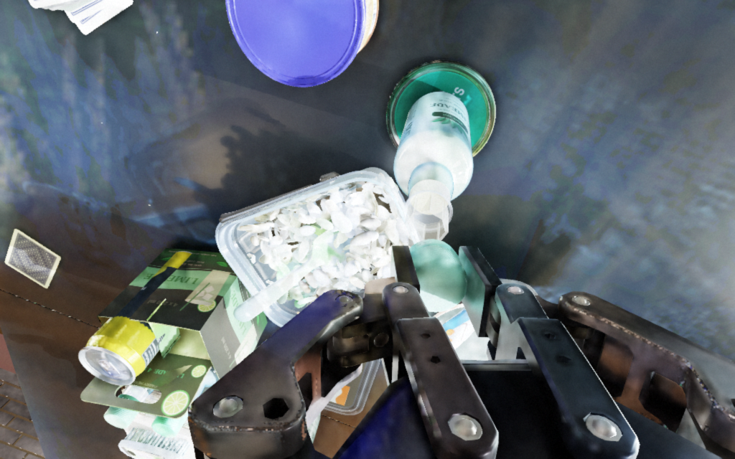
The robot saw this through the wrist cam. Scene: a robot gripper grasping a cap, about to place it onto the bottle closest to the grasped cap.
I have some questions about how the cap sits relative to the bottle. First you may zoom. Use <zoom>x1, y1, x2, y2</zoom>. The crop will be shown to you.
<zoom>370, 190, 520, 340</zoom>
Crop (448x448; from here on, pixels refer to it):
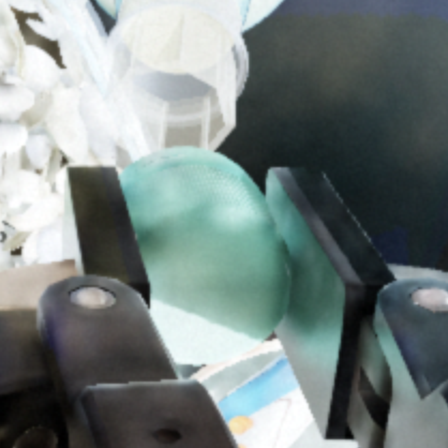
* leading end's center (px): (179, 221)
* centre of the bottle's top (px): (168, 115)
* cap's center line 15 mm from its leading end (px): (196, 269)
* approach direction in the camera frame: [0.18, -0.55, 0.81]
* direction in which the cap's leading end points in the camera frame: [-0.01, -0.37, 0.93]
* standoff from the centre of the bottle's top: 14.8 mm
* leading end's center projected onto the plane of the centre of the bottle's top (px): (183, 164)
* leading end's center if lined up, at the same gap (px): (162, 170)

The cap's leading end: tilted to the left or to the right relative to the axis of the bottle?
left

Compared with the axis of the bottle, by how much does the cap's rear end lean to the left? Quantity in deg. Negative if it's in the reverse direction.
-11

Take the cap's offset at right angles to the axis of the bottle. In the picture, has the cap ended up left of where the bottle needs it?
No

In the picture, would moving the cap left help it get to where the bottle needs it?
Yes

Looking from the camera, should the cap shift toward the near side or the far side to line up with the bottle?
Near side

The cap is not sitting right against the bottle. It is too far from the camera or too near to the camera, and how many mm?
Too far from the camera, by 9.3 mm.

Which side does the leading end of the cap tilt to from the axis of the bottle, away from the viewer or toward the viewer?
away
